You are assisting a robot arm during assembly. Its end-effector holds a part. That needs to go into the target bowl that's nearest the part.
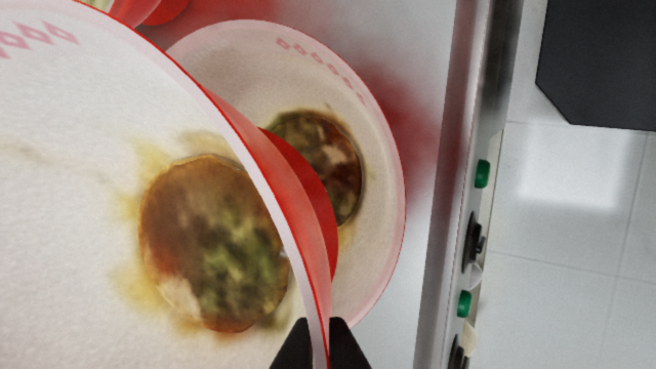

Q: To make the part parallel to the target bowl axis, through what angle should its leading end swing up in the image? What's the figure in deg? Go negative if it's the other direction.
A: -1
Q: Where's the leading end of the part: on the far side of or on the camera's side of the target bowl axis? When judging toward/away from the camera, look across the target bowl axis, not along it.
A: camera's side
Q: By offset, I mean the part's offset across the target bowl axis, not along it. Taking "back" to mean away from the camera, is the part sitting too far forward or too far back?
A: too far forward
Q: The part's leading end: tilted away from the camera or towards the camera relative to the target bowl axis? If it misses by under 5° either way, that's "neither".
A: neither
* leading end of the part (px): [237, 231]
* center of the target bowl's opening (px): [241, 195]
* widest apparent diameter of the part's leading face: 218 px
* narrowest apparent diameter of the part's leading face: 176 px
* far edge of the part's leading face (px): [161, 257]
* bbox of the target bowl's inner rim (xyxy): [122, 26, 396, 347]
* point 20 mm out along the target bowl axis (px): [217, 202]
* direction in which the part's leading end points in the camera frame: [0.39, -0.18, 0.90]
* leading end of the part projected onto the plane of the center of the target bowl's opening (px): [264, 220]
